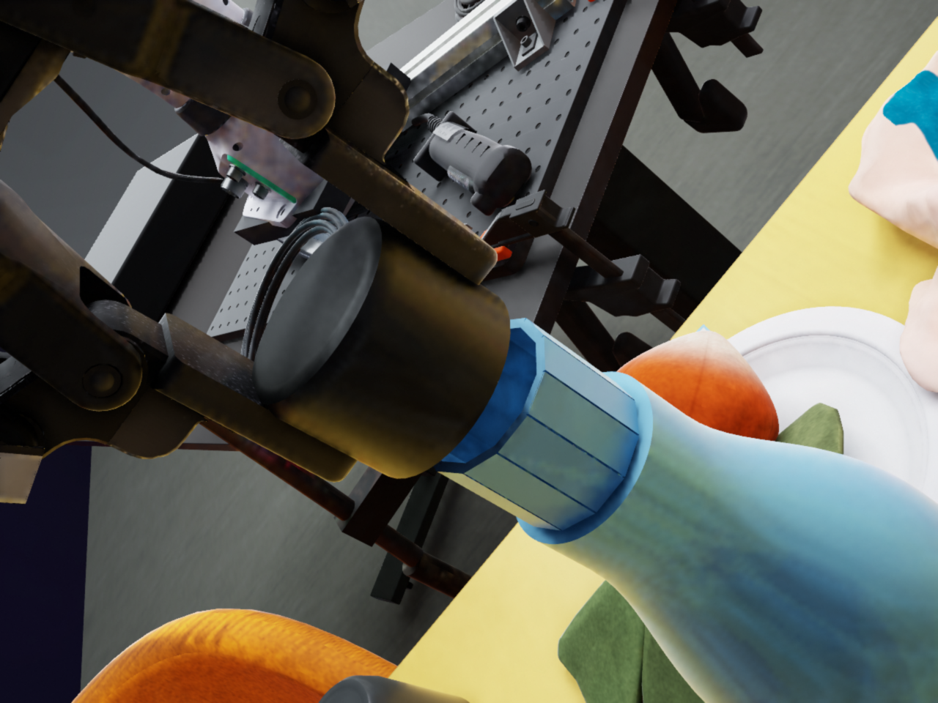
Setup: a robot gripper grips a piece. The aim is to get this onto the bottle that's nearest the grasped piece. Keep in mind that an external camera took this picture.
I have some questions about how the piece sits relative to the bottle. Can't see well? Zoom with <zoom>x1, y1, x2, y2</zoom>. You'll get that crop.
<zoom>310, 190, 680, 560</zoom>
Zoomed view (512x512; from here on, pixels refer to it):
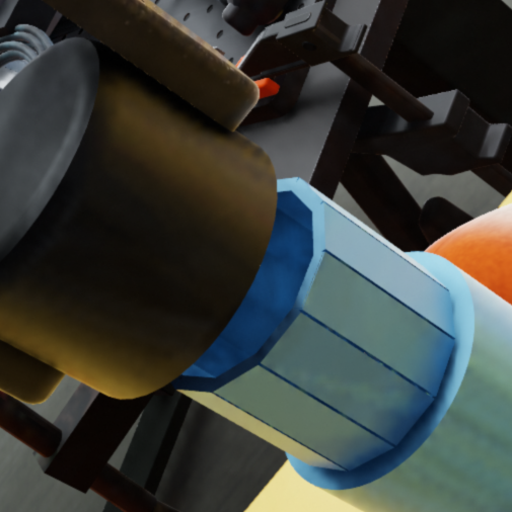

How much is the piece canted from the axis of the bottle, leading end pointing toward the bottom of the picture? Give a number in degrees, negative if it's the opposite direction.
0

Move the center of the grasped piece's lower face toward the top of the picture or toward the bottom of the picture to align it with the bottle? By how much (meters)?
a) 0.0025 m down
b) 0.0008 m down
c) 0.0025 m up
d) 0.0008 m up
c

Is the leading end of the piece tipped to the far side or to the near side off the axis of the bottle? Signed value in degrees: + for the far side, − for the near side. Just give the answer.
0

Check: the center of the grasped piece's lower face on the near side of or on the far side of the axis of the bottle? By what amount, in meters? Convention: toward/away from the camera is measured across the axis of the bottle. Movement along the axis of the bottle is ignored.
0.0022 m to the far side

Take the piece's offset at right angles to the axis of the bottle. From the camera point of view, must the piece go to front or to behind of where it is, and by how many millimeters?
To front, 2.2 mm
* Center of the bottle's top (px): (237, 281)
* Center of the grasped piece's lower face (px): (176, 266)
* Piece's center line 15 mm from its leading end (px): (86, 210)
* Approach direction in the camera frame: [0.72, 0.48, 0.49]
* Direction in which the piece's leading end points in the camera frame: [0.73, 0.48, 0.49]
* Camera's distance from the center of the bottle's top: 17.4 cm
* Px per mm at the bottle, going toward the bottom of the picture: 7.7
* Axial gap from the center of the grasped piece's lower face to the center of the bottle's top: 0.0076 m
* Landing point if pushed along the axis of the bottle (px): (219, 293)
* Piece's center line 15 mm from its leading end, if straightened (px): (86, 209)
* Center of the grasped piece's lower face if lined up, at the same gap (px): (194, 254)
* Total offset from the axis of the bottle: 0.0033 m
